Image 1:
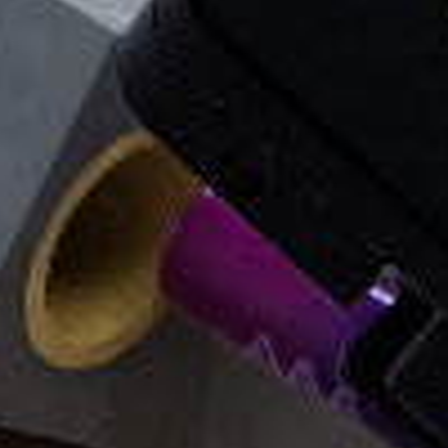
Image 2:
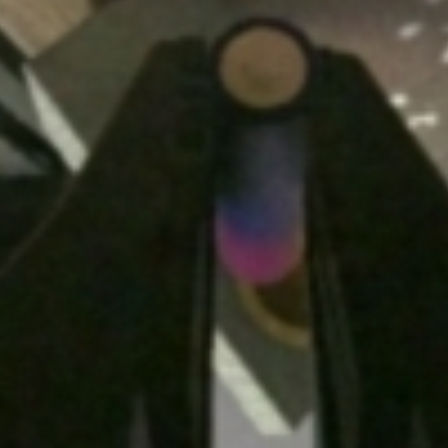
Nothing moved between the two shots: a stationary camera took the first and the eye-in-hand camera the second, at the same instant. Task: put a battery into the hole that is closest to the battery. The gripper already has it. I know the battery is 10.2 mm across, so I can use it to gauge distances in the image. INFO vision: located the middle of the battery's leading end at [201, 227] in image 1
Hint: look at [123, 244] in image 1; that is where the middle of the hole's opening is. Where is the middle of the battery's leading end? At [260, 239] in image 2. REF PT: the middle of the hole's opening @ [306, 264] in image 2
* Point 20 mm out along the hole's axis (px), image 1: [364, 393]
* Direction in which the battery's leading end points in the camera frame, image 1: [-0.76, -0.51, 0.40]
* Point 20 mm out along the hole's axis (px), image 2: [332, 235]
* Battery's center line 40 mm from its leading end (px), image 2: [262, 84]
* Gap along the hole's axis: 0.9 mm
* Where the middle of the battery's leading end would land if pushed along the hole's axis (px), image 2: [259, 240]
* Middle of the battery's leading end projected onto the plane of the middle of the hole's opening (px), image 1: [190, 220]
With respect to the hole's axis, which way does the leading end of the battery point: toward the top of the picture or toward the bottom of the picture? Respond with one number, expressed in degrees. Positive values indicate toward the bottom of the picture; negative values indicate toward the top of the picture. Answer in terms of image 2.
9
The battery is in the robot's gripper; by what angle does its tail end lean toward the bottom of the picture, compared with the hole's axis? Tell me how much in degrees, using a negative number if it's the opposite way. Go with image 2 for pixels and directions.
-9
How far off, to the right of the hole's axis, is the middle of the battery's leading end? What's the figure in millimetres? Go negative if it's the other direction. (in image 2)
-5.5
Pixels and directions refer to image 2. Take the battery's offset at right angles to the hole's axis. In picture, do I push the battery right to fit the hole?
Yes
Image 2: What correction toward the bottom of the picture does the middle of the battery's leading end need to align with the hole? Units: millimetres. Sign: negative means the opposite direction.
2.6
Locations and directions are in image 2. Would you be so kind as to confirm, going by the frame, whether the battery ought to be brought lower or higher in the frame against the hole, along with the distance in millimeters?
Lower, 2.6 mm
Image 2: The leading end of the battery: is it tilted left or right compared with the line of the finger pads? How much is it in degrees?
0 deg
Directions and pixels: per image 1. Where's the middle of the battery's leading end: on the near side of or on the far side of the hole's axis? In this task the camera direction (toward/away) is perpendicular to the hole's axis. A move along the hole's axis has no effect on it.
Far side
